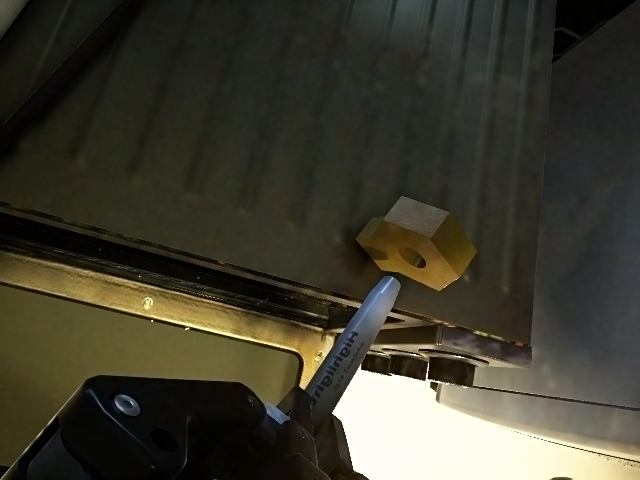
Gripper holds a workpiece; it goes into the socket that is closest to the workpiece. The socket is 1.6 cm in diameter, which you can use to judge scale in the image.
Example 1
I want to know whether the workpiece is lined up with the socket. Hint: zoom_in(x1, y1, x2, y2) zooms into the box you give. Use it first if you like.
zoom_in(310, 180, 470, 340)
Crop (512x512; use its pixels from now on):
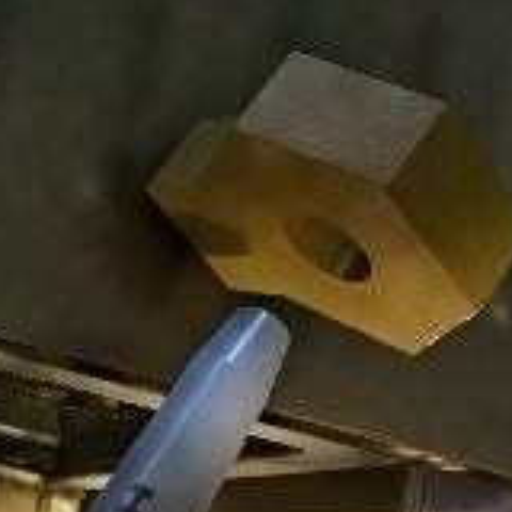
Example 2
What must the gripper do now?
Tilt the workpiece's tail end 3.5 deg left and 10.9 deg farther from the camera, pivoting on its leading end. Move the workpiece 1.8 mm farther from the camera. Then push it straight in.
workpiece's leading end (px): x=262, y=327
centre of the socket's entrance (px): x=325, y=247
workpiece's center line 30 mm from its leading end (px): x=167, y=480
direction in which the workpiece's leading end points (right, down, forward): [0.53, -0.66, 0.53]
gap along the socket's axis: 17.8 mm
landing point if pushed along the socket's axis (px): x=325, y=241
